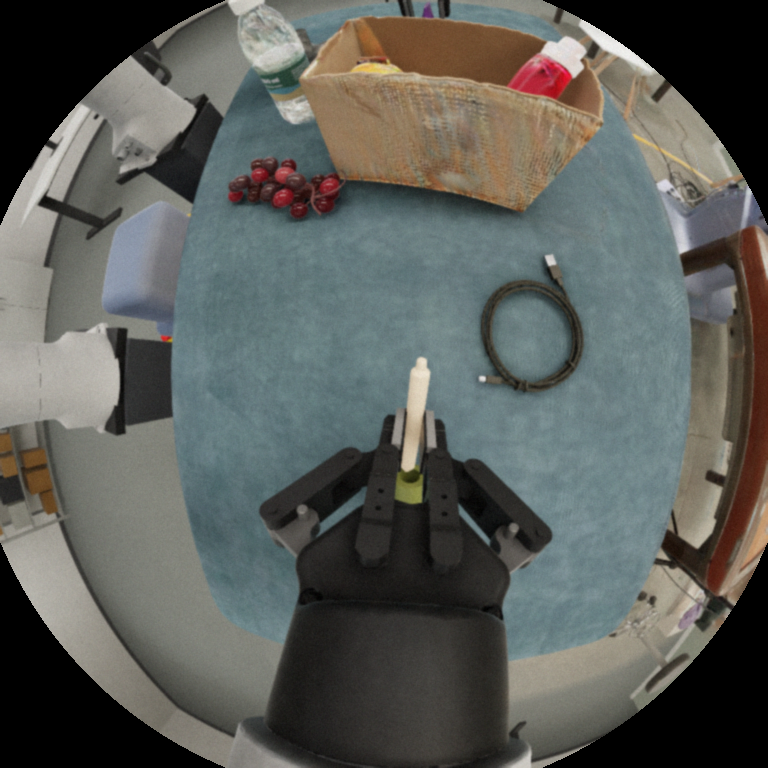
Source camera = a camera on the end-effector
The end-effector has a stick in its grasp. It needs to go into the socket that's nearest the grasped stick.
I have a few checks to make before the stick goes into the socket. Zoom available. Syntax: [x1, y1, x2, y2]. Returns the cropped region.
[350, 390, 450, 490]
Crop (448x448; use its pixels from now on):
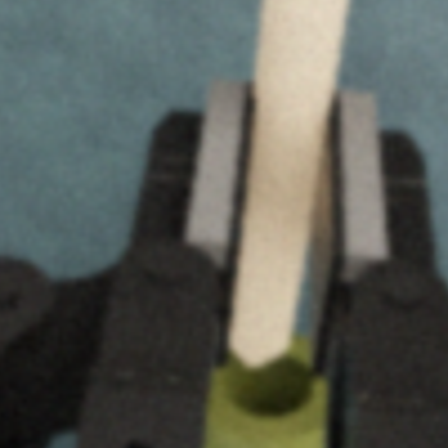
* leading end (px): [253, 359]
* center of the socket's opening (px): [269, 383]
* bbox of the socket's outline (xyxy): [224, 351, 315, 417]
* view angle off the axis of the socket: 42°
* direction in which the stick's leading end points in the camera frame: [-0.03, 0.80, 0.60]
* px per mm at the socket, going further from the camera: 4.3
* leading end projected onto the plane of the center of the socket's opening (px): [253, 367]
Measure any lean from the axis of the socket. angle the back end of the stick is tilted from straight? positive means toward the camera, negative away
+7°
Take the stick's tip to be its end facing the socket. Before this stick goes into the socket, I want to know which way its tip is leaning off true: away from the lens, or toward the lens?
Away from the lens
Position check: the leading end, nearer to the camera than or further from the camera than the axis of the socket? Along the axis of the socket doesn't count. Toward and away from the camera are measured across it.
further
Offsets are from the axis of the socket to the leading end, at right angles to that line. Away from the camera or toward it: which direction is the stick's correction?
Toward the camera.
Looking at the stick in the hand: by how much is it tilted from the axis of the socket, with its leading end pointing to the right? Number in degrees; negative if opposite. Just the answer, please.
-4
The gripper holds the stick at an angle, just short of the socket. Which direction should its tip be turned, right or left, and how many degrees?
Right, 4 degrees
